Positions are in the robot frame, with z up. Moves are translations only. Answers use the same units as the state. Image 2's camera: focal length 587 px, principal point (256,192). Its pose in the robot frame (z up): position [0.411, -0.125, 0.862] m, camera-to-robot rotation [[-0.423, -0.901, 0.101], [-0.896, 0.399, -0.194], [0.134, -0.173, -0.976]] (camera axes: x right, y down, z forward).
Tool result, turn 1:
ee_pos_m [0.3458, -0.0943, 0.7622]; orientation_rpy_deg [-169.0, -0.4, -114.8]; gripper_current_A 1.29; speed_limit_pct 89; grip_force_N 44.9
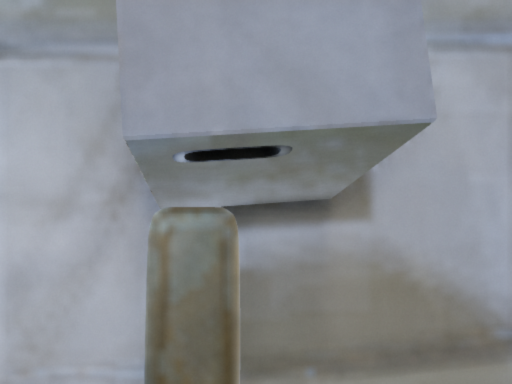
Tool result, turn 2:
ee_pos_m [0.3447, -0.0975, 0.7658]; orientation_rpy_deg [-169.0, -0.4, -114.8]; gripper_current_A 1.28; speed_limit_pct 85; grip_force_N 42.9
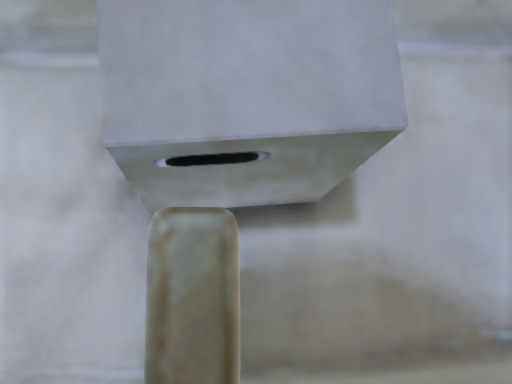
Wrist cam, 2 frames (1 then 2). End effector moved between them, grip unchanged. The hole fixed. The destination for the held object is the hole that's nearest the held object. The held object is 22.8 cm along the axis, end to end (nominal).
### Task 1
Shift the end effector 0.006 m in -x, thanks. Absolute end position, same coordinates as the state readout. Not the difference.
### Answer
[0.3387, -0.0975, 0.7658]
